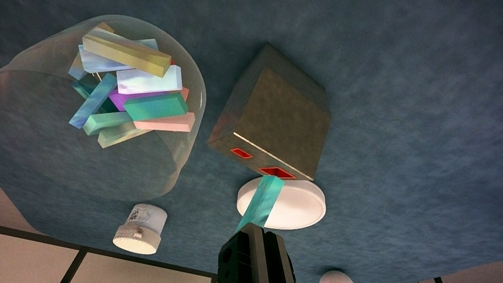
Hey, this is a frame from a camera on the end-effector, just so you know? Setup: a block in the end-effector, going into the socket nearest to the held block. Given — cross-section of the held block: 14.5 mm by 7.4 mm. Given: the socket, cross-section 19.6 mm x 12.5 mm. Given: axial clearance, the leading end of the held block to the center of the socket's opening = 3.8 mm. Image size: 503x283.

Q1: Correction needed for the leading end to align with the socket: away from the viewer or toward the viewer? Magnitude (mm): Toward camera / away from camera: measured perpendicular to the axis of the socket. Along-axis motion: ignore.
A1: Unclear from this view: probably between 1.0 mm away and 11.0 mm away. A closer look or another angle would help.
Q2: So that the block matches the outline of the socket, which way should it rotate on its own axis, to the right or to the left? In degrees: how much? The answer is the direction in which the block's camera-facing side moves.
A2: Right, 2.6 deg
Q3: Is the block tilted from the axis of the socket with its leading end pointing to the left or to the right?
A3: Right
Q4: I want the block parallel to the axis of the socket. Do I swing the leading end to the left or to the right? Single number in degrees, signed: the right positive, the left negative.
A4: -6.2
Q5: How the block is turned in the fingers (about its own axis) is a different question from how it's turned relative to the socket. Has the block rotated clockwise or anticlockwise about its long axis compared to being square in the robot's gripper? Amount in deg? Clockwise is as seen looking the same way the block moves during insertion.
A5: Anticlockwise, 6.5 deg
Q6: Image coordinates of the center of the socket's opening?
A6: (276, 173)
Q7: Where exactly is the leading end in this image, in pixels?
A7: (274, 177)
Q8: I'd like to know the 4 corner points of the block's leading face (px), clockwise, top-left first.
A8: (263, 174), (275, 175), (285, 181), (273, 179)
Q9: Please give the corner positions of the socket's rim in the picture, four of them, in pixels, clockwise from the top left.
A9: (259, 169), (277, 168), (294, 177), (274, 177)
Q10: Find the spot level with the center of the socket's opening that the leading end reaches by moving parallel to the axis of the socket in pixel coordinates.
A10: (276, 171)
